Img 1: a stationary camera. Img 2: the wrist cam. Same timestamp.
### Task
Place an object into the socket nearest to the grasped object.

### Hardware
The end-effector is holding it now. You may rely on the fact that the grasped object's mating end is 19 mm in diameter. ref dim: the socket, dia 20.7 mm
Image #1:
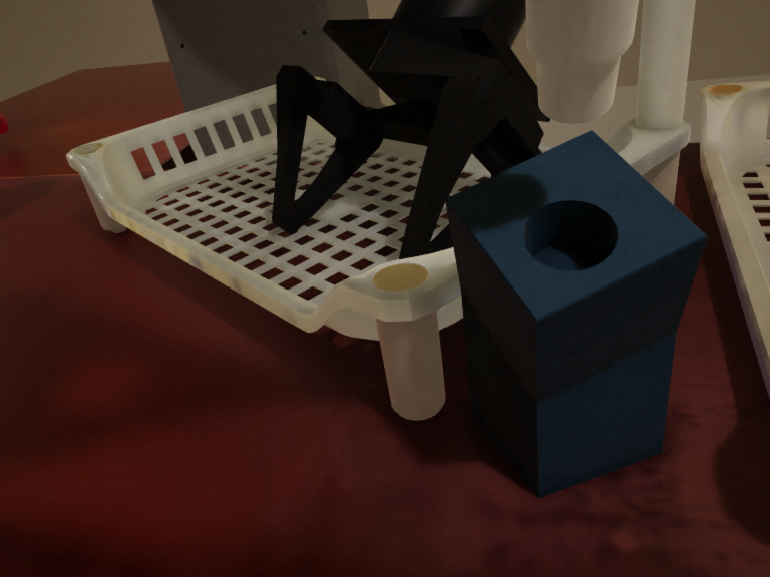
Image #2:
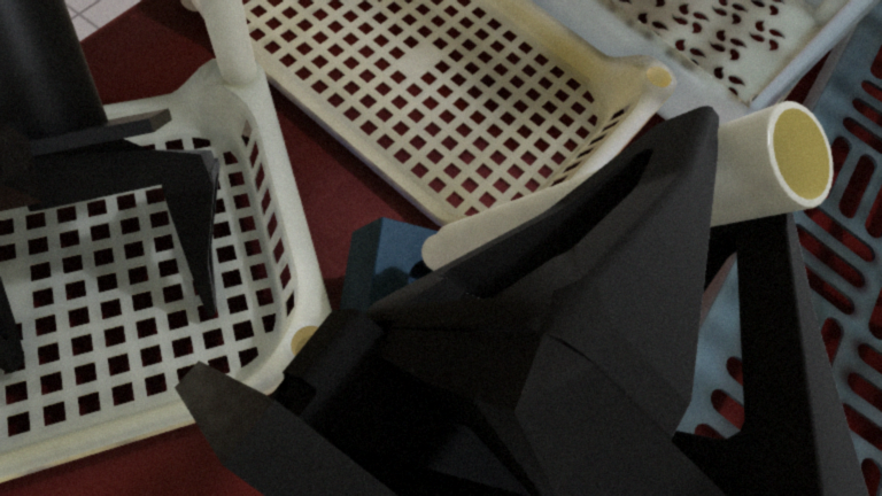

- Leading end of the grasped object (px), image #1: (575, 99)
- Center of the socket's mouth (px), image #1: (569, 234)
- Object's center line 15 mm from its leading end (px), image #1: (579, 34)
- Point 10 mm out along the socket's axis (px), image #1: (571, 204)
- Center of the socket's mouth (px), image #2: (429, 282)
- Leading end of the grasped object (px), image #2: (438, 253)
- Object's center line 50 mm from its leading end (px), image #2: (510, 233)
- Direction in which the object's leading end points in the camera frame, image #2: [-0.47, 0.13, 0.87]
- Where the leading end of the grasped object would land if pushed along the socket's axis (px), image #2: (410, 261)
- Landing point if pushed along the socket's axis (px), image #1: (570, 192)
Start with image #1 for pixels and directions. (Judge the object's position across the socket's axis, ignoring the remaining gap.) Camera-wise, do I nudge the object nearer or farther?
nearer
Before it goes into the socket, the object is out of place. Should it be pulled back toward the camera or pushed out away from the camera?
Pulled back
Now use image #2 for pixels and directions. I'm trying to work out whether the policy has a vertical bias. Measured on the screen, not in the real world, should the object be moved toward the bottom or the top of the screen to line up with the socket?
Bottom
